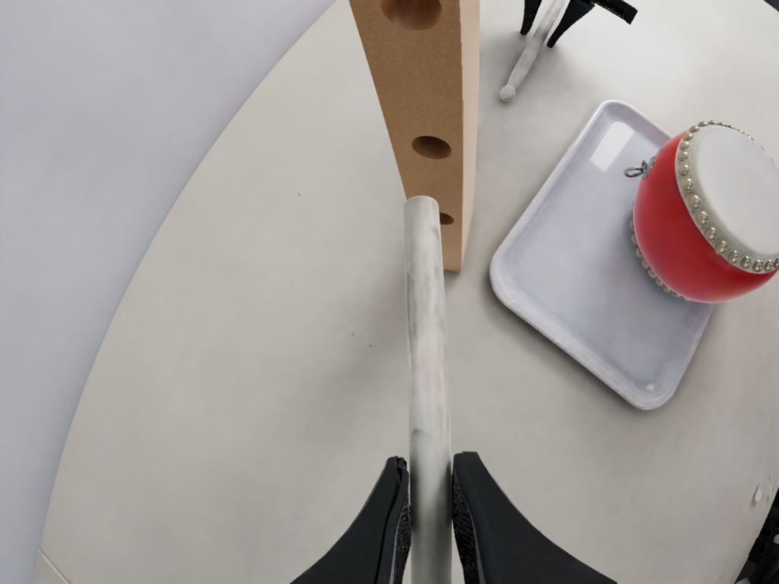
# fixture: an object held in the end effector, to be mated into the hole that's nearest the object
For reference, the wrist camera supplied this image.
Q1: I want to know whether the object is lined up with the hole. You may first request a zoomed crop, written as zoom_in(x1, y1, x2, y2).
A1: zoom_in(280, 0, 550, 270)
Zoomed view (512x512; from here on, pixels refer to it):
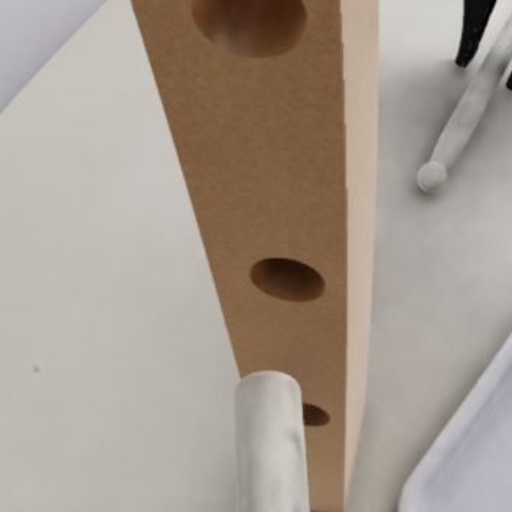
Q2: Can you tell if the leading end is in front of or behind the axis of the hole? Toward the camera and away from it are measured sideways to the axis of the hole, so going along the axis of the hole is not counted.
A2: behind
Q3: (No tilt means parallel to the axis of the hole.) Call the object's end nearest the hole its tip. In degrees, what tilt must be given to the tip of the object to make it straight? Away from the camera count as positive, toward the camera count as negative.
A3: -6°
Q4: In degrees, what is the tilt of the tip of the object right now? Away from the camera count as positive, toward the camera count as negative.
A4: +6°
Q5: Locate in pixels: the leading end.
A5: (266, 383)
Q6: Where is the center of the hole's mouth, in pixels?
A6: (287, 280)
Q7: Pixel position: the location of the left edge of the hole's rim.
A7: (249, 271)
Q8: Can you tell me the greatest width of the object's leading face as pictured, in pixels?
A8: 64
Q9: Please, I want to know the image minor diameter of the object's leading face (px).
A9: 32
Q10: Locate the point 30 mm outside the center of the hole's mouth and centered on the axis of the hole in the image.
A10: (257, 402)
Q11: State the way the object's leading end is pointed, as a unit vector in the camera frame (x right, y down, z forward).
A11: [-0.01, -0.95, 0.30]
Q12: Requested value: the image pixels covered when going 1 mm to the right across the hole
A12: 4.7
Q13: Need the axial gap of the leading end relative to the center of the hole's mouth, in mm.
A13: 21.1
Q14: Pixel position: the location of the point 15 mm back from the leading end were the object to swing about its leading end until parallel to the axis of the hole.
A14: (251, 446)
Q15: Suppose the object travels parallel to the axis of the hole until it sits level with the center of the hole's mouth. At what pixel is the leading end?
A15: (285, 302)
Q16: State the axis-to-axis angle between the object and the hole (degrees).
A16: 16
